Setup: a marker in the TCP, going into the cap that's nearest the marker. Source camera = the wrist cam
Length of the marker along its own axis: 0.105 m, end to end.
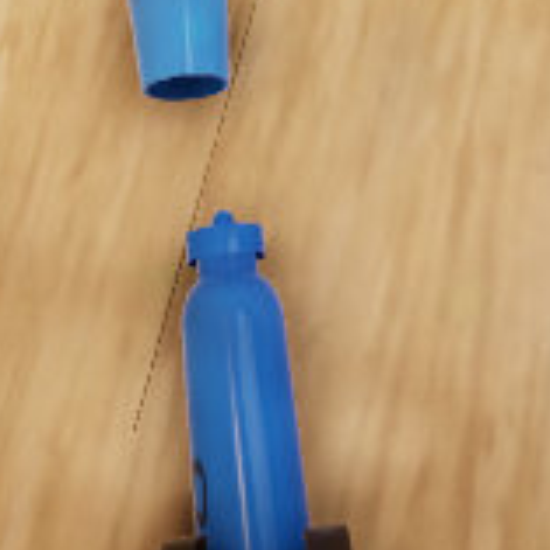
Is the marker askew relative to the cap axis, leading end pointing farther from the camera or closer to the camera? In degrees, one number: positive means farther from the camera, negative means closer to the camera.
0.3
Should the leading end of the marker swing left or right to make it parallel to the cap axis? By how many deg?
0.2 deg right
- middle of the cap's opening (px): (185, 88)
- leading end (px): (222, 210)
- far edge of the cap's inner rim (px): (187, 99)
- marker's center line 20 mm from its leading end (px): (234, 332)
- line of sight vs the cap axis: 72.7 deg
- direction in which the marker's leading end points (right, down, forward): [-0.12, -0.93, 0.36]
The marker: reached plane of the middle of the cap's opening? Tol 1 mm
no
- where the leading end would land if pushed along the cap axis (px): (210, 85)
